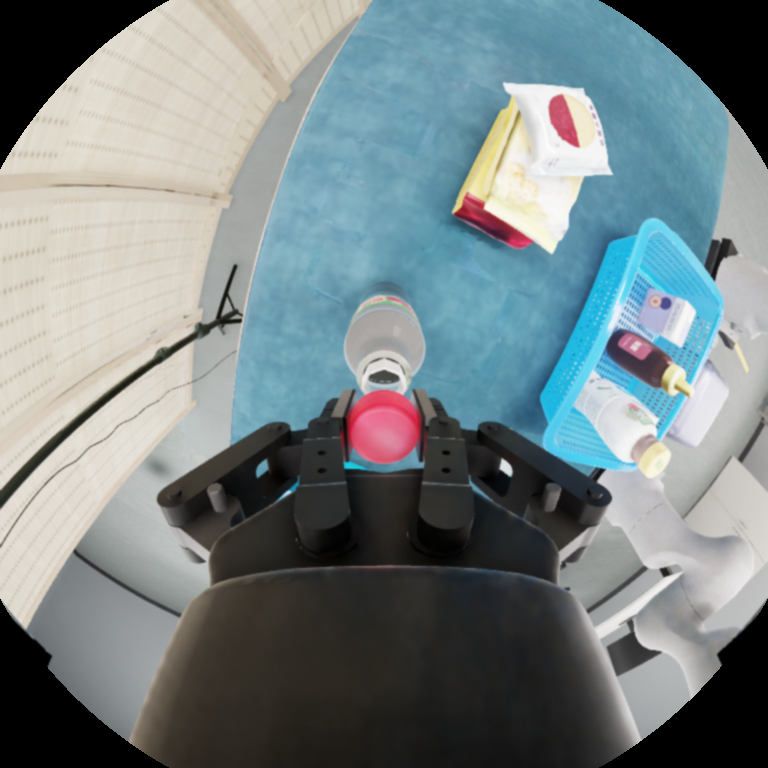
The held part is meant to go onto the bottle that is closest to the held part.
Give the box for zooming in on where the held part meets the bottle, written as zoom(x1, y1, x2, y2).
zoom(310, 350, 430, 470)
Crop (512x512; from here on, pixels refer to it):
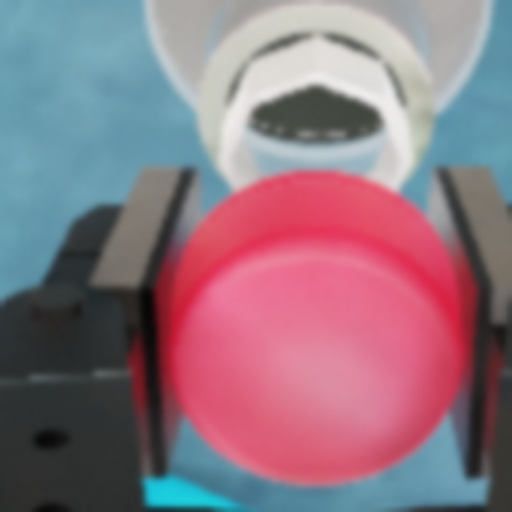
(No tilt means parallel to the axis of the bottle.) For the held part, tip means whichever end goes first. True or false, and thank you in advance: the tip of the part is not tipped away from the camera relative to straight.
False
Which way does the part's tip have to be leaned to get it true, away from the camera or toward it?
Toward
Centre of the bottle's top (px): (315, 160)
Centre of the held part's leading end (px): (315, 300)
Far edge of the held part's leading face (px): (313, 420)
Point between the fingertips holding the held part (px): (315, 260)
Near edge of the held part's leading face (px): (317, 168)
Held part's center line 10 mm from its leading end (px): (315, 344)
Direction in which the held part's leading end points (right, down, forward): [0.00, -0.34, 0.94]
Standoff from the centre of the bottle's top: 31.9 mm
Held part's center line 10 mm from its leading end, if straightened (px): (314, 354)
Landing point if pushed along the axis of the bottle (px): (317, 165)
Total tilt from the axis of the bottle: 7°
